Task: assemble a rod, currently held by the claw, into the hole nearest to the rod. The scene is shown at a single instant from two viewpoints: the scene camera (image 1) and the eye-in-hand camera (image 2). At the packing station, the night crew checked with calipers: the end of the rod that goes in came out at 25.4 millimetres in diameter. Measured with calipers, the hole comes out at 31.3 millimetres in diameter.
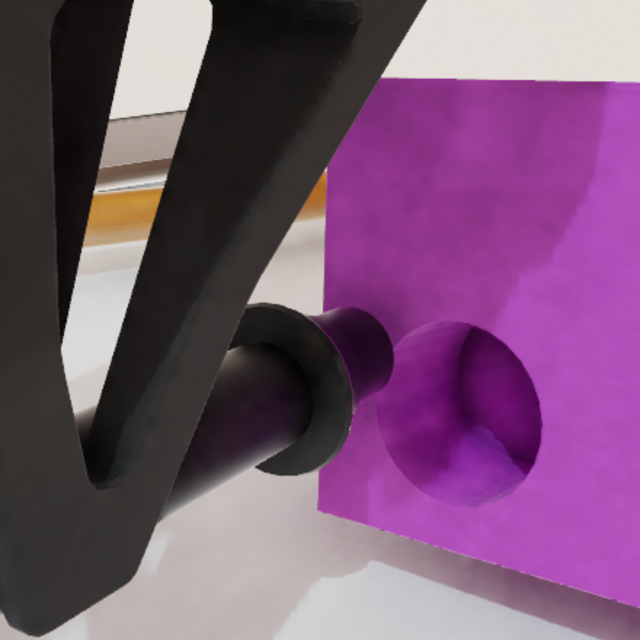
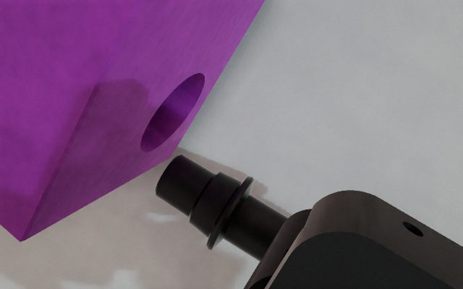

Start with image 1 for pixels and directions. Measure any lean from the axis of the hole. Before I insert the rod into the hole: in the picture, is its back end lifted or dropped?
Dropped

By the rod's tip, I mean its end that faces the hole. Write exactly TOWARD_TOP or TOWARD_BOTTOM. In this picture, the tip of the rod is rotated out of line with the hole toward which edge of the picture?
TOWARD_TOP

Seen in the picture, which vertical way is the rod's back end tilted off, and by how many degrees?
Down, 6°

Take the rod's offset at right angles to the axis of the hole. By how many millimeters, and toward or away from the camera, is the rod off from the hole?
6.4 mm away from the camera.

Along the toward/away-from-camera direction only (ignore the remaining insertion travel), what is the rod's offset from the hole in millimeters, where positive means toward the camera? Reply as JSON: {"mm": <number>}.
{"mm": -6.4}

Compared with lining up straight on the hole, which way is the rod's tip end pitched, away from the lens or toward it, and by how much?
Away from the lens, 3°

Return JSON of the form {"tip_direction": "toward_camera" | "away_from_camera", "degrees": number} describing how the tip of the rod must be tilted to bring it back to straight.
{"tip_direction": "toward_camera", "degrees": 3}

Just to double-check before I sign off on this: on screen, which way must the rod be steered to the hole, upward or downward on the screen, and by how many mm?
Downward, 15.1 mm

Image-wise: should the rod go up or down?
Down

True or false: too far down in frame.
False
